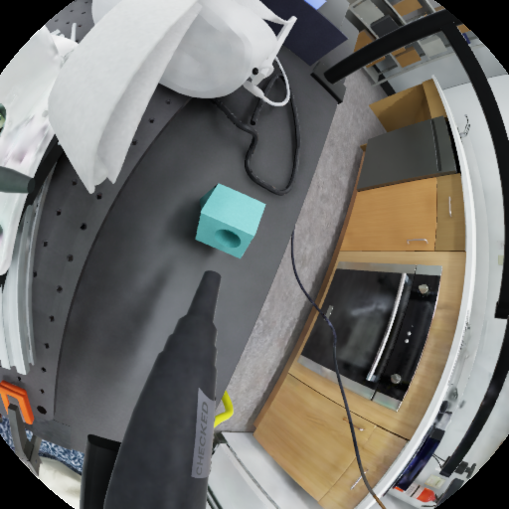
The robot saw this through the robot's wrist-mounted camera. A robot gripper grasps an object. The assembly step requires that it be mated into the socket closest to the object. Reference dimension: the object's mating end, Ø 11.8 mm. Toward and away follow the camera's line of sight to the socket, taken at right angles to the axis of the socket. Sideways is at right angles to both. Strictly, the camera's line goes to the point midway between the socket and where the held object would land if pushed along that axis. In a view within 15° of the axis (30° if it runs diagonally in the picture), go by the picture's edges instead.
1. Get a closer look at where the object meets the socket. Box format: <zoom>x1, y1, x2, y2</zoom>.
<zoom>120, 200, 300, 380</zoom>
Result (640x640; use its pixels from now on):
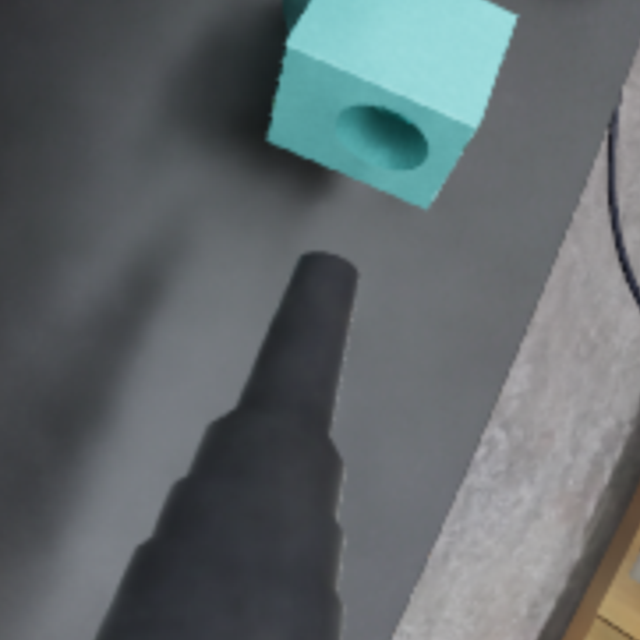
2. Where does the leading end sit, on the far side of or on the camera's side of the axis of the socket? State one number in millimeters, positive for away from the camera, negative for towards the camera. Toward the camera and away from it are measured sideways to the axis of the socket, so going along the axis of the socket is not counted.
-4.3
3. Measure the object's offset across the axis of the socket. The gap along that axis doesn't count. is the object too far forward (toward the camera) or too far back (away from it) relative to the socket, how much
too far forward, 4.3 mm
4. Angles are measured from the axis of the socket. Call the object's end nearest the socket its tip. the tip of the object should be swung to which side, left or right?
right
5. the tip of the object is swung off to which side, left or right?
left
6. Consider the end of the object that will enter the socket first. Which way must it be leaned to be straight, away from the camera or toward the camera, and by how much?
Toward the camera, 6°
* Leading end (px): (328, 270)
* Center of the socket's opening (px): (381, 139)
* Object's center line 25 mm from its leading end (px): (284, 421)
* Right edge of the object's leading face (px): (359, 281)
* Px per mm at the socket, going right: 5.7
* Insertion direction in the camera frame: [0.26, -0.79, 0.55]
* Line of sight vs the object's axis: 60°
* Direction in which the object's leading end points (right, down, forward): [0.14, -0.77, 0.62]
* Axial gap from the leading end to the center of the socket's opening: 29.1 mm
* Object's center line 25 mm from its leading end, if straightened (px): (267, 421)
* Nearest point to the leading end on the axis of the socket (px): (321, 280)
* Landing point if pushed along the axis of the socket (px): (389, 126)
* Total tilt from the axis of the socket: 8°
